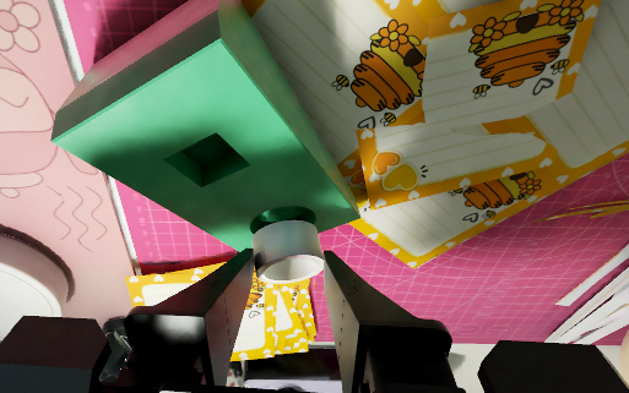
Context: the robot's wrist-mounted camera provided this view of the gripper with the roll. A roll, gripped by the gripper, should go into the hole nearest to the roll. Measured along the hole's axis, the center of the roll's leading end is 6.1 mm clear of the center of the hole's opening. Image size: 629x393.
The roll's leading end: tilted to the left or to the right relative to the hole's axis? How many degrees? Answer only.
0°
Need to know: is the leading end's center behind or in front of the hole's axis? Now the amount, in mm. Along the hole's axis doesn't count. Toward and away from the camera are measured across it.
behind, 3.4 mm
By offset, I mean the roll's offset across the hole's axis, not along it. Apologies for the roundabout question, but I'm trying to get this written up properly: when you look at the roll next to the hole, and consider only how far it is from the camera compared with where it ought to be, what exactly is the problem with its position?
It's too far from the camera
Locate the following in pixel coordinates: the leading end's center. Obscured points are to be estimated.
x=284, y=237
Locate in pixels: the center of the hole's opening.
x=283, y=223
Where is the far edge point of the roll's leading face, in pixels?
x=287, y=250
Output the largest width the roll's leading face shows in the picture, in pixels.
66 px
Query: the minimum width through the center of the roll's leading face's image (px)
30 px
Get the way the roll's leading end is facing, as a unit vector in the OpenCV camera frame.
[-0.13, -0.82, 0.55]
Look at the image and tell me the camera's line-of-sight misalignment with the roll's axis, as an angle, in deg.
63°
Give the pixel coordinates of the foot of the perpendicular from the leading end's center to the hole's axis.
x=285, y=234
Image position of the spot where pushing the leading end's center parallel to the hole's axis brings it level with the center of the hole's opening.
x=282, y=226
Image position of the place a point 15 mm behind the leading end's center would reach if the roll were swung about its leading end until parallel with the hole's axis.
x=289, y=263
